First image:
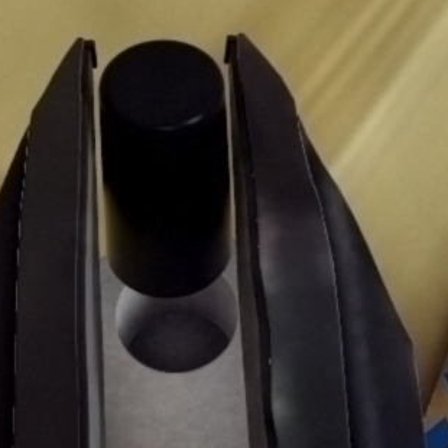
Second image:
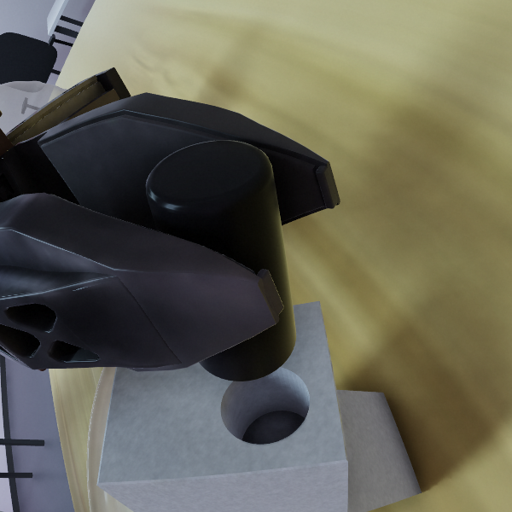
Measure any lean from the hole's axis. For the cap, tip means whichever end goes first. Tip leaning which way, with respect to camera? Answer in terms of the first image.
Toward the camera.
